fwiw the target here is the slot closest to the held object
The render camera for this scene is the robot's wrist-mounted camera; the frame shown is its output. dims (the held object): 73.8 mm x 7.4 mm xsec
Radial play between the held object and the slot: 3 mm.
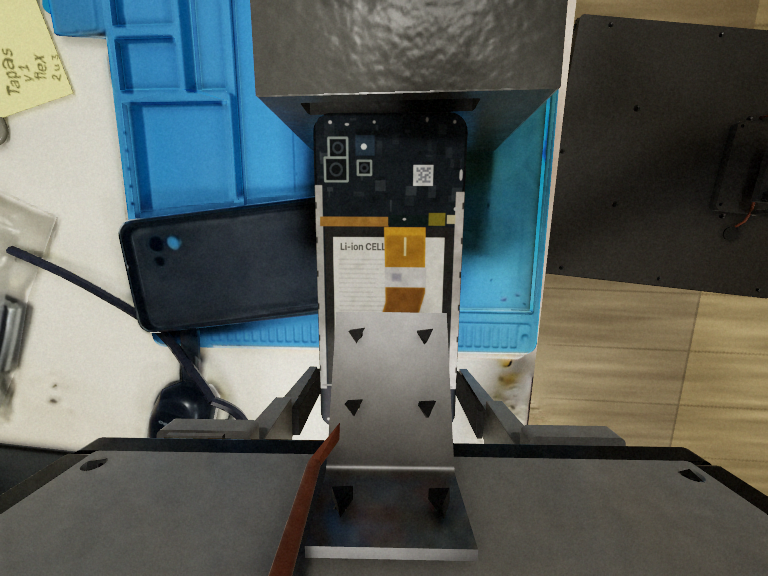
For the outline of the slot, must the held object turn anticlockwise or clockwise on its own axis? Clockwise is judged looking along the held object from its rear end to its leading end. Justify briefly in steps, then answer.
Across its leading end, its midline runs from (322, 115) to (458, 114)
Matched to the slot, that would run from (323, 116) to (458, 113)
So it's rolled about 2° clockwise
Final answer: anticlockwise

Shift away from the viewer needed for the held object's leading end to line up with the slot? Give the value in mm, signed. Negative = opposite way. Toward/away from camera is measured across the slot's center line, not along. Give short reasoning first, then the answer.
Leading end at (390, 115), slot at (389, 107)
Gap along the axis ≈ 1.0 mm
Pushed straight in, it lands at (390, 112)
Its miss has a component of 5.8 px away from the viewer
Scale that way ≈ 0.89 px/mm
Offset = 5.8 / 0.89 = 6.5 mm
Final answer: -6.5

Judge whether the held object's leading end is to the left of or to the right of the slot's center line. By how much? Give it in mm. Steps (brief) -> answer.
Leading end at (390, 115), slot at (389, 107)
Gap along the axis ≈ 1.0 mm
Pushed straight in, it lands at (390, 112)
Its miss has a component of 0.9 px to the right
Scale that way ≈ 2.12 px/mm
Offset = 0.9 / 2.12 = 0.4 mm
Final answer: right, 0.4 mm

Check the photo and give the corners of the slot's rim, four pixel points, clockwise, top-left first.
(299, 102), (480, 98), (473, 110), (308, 114)

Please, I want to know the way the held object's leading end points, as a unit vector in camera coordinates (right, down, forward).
[0.01, -0.99, -0.15]

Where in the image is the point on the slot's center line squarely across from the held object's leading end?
(389, 109)
